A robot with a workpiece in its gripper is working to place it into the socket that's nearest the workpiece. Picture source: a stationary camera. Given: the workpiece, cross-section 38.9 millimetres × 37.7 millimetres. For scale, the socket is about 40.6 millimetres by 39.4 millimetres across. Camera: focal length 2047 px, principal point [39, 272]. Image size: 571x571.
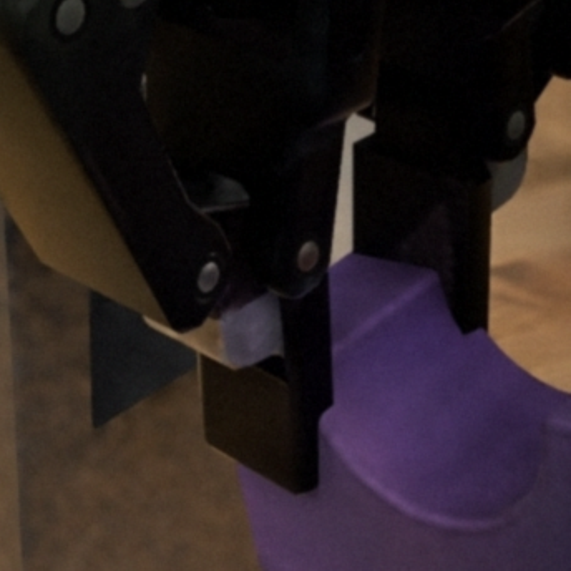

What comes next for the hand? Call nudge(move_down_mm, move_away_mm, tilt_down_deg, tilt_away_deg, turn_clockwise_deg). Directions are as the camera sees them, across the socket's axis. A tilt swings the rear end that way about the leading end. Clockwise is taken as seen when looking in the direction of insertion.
nudge(-7.5, 0.4, 12, 9, 2)

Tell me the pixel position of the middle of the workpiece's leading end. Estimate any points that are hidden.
[309, 404]

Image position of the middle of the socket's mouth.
[173, 281]

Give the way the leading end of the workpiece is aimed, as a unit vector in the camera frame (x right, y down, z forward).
[-0.68, -0.13, 0.72]

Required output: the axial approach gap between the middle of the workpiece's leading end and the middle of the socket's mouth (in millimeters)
33.7 mm

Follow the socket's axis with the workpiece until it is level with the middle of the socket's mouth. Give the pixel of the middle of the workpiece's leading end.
[151, 320]
